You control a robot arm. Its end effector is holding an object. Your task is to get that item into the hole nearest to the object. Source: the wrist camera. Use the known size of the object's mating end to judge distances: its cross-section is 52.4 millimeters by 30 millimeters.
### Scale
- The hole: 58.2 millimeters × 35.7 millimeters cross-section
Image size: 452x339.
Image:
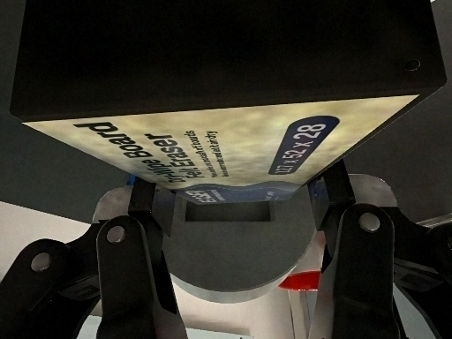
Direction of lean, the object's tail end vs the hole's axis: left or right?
left
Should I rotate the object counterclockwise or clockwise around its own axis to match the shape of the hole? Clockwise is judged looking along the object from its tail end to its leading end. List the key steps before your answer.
Across its leading end, its midline runs from (195, 178) to (286, 174)
Matched to the hole, that would run from (195, 177) to (286, 175)
So it's rolled about 2° counterclockwise
Final answer: clockwise
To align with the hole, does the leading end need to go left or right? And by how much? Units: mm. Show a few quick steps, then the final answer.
Leading end at (240, 176), hole at (228, 195)
Gap along the axis ≈ 22.6 mm
Pushed straight in, it lands at (238, 195)
Its miss has a component of 10.5 px right
Scale that way ≈ 1.56 px/mm
Offset = 10.5 / 1.56 = 6.7 mm
Final answer: 6.7 mm left
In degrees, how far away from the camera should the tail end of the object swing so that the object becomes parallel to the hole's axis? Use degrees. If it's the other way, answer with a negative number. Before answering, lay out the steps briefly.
If it were straight, the object would be seen about 33° from end-on
It's seen about 11° from end-on
Its tail end leans 33 - 11 = 22° toward the camera, so its leading end points away from the camera
Final answer: 22
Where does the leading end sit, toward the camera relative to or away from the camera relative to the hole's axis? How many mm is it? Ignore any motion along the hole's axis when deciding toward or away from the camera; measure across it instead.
0.5 mm away
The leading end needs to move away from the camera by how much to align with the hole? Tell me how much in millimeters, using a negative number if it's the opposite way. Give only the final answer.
-0.5
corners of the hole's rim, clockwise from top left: (185, 172), (271, 172), (276, 221), (180, 221)
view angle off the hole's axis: 29 degrees
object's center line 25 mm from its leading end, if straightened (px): (243, 149)
